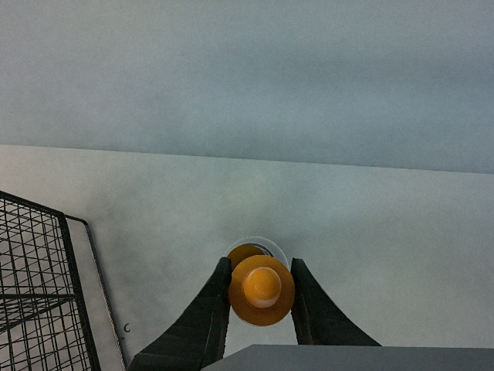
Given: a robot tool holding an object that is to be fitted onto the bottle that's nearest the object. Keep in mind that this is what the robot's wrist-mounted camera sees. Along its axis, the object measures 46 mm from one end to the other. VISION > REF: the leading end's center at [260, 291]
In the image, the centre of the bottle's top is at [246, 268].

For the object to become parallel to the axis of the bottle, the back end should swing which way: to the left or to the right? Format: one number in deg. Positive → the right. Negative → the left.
-4.9

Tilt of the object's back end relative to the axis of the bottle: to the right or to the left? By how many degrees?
4.9° right

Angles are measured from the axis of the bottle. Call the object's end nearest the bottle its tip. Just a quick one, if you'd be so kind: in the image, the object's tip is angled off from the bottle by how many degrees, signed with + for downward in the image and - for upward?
+5.6°

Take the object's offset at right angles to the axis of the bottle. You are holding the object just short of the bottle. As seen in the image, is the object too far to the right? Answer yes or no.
Yes

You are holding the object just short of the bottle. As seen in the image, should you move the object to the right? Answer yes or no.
No

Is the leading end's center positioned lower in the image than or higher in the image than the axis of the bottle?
lower

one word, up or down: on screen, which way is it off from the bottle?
down
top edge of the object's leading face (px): [259, 259]
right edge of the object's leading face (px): [291, 292]
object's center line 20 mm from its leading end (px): [262, 288]
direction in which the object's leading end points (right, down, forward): [0.00, 0.42, 0.91]
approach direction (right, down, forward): [0.08, 0.33, 0.94]

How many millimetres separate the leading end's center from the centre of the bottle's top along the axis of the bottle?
Hard to tell when looking along the axis: probably 0 to 16 mm. A look from the side would settle it.
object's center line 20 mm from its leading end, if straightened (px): [258, 293]
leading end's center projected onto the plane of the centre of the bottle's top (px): [260, 291]
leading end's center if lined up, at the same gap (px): [245, 267]
